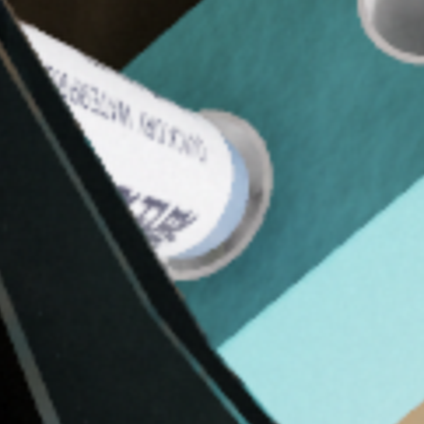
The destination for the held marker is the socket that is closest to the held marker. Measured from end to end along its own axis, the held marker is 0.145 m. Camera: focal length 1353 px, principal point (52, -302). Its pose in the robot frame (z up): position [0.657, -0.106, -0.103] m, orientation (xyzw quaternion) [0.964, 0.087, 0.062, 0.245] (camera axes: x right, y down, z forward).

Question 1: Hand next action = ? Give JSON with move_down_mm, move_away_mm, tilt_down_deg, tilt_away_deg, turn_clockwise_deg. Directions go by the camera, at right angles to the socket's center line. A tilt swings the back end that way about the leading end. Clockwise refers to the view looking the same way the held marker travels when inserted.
{"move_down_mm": -0.2, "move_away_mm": 2.1, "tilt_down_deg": -4, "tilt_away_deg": 9, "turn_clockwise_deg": 0}
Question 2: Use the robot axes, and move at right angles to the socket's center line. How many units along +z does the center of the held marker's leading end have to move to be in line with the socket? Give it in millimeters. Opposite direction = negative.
-2
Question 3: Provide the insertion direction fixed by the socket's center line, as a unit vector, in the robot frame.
[0.72, -0.64, -0.27]
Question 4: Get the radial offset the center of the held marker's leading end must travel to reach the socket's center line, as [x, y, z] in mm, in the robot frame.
[-1.1, -0.5, -1.7]
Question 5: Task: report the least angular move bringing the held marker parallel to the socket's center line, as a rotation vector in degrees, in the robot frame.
[-6, -7, 2]
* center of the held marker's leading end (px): (190, 193)
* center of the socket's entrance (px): (193, 192)
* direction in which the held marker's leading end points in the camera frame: [0.48, 0.43, 0.76]
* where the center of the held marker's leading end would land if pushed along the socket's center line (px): (205, 202)
